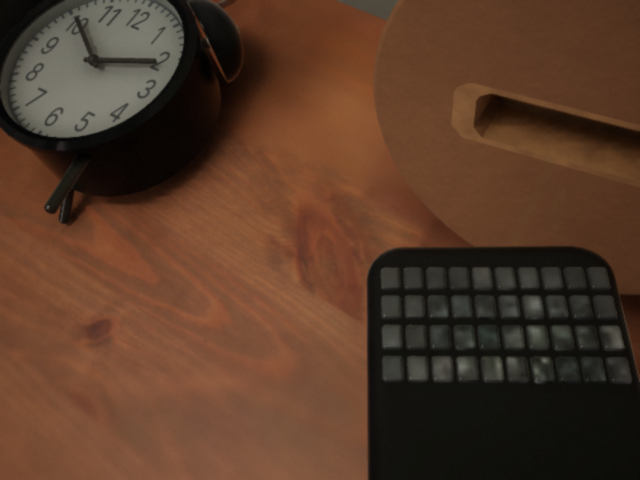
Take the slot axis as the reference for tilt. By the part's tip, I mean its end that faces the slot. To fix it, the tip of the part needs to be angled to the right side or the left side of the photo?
It needs to be angled to the right side.
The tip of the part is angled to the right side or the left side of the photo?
It is angled to the left side.
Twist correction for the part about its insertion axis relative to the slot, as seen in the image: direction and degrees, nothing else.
counterclockwise 2°
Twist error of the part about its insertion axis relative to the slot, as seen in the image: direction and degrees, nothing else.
clockwise 2°
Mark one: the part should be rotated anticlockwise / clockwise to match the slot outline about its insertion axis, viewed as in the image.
anticlockwise
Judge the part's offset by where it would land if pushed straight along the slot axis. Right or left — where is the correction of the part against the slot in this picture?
Right
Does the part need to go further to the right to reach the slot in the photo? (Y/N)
Y
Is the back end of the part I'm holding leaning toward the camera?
No.
